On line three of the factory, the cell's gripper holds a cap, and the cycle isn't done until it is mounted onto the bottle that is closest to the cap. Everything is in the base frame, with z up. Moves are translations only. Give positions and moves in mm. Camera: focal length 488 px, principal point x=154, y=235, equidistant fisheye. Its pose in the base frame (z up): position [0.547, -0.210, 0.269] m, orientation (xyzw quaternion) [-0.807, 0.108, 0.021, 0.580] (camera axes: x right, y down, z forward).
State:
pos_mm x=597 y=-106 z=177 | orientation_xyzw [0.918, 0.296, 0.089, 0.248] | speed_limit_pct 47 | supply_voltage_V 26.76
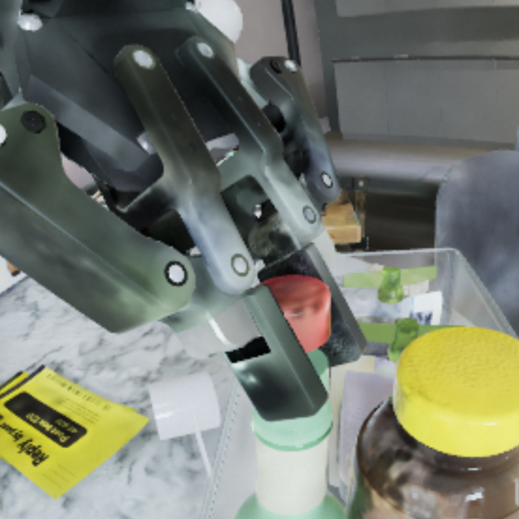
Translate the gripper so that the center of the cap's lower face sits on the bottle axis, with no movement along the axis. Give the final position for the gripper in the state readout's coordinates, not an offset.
x=597 y=-106 z=177
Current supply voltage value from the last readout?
26.76 V
